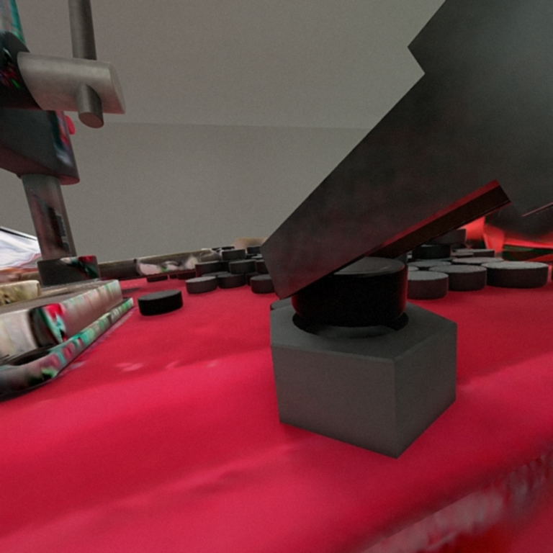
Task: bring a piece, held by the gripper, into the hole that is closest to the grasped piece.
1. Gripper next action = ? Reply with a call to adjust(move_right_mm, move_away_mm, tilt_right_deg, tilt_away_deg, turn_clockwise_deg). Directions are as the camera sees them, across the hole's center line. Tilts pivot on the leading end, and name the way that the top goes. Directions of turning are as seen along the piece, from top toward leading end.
adjust(0.3, 0.1, -3, 2, 0)
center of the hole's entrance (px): (346, 315)
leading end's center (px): (344, 306)
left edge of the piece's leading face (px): (293, 304)
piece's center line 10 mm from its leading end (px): (344, 276)
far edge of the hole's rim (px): (345, 300)
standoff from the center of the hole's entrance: 3.2 mm
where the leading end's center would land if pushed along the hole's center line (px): (345, 315)
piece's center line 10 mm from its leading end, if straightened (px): (343, 275)
